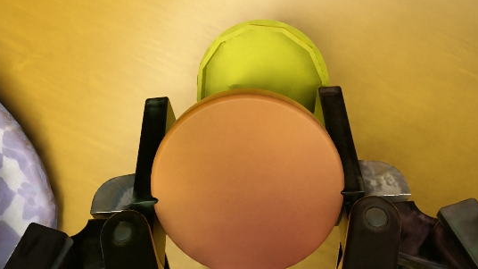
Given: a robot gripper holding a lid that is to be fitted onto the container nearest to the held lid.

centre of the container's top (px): (259, 90)
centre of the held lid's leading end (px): (247, 176)
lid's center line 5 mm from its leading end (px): (247, 183)
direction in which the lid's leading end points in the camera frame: [0.04, -0.22, 0.97]
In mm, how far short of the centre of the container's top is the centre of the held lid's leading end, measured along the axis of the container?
Hard to tell from nearly end-on: probably 20 to 36 mm. A side view would help.
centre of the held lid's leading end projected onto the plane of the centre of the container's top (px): (257, 142)
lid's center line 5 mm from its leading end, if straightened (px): (245, 184)
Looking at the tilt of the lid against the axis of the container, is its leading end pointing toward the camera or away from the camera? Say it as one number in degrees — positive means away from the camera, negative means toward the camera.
2
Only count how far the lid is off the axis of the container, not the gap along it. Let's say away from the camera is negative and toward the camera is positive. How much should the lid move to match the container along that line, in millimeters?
+17.5 mm
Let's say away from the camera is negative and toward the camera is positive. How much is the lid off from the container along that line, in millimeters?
-17.5 mm
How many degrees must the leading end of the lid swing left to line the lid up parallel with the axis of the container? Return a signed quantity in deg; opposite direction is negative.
-5
